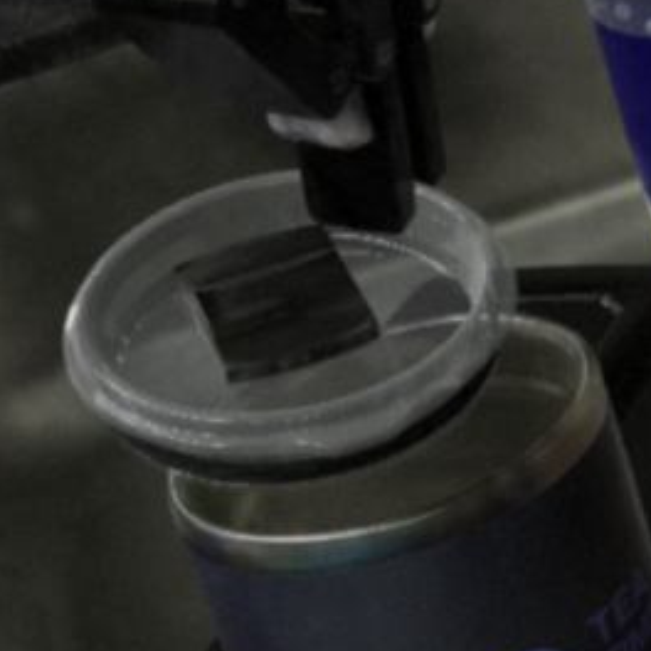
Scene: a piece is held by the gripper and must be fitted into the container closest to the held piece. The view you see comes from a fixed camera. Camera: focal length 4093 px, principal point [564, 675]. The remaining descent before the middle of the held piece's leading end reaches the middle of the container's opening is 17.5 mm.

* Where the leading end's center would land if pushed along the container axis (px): [327, 445]
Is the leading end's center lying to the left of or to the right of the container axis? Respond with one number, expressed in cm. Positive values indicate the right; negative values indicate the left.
-1.13
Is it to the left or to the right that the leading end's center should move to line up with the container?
Right
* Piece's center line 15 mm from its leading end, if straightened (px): [278, 301]
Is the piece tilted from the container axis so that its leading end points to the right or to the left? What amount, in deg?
Left, 7°
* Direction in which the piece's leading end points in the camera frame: [0.12, 0.75, 0.65]
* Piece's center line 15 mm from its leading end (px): [289, 306]
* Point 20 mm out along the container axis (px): [350, 333]
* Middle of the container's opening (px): [379, 420]
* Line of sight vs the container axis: 65°
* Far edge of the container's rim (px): [350, 340]
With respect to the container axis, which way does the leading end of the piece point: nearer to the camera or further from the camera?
Further
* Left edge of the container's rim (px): [179, 488]
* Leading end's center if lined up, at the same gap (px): [353, 344]
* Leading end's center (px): [301, 368]
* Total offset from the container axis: 1.18 cm
